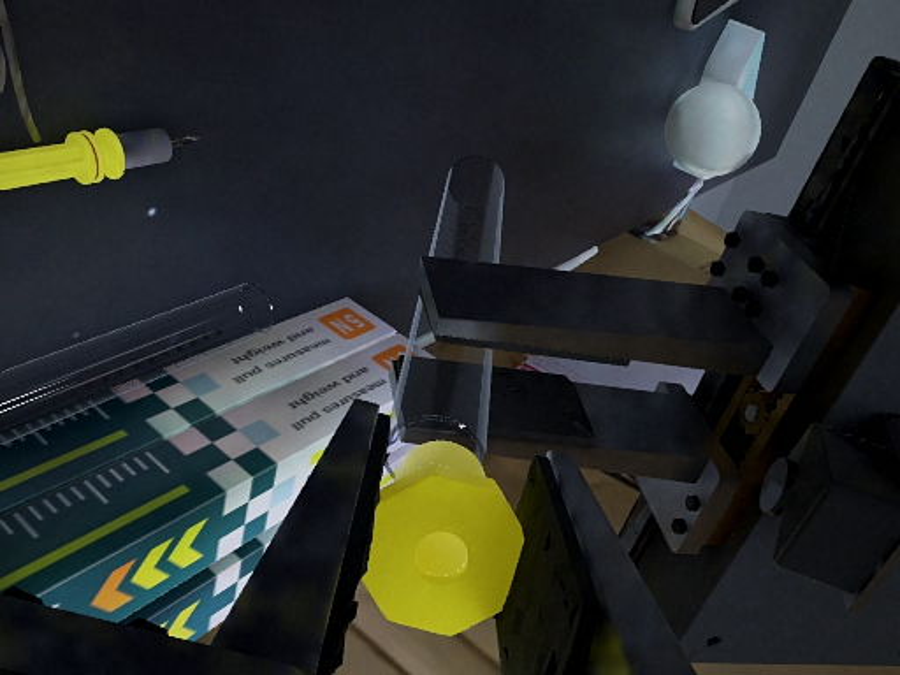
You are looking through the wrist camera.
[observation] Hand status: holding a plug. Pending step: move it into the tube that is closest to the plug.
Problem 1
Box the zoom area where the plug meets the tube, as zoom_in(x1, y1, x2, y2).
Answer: zoom_in(220, 315, 580, 675)
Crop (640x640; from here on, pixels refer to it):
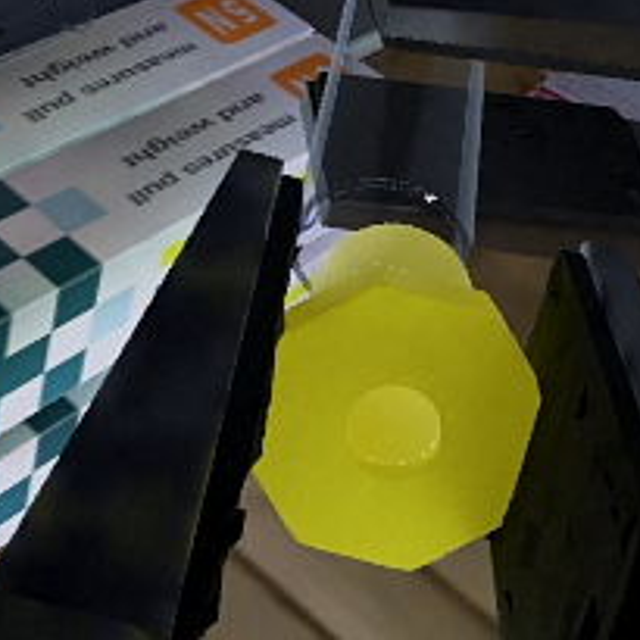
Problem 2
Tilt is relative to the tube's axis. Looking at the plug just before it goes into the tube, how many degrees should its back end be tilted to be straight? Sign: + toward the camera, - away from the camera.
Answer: -20.2°
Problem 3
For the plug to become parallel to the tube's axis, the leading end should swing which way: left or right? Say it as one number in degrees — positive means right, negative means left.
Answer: 2.9
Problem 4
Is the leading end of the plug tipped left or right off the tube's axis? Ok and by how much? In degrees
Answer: 2.9° left
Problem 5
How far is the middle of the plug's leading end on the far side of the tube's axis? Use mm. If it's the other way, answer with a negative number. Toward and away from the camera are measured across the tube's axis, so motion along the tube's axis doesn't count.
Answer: 0
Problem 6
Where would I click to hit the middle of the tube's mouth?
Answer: (379, 256)
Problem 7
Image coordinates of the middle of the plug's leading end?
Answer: (391, 299)
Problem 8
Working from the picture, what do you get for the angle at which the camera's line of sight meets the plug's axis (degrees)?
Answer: 21.4
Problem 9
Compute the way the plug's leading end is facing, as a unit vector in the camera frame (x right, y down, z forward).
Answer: [-0.02, -0.20, 0.98]
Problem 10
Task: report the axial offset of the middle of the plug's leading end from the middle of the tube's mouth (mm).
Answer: 6
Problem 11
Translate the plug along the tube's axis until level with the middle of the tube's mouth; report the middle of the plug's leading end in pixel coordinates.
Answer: (396, 261)
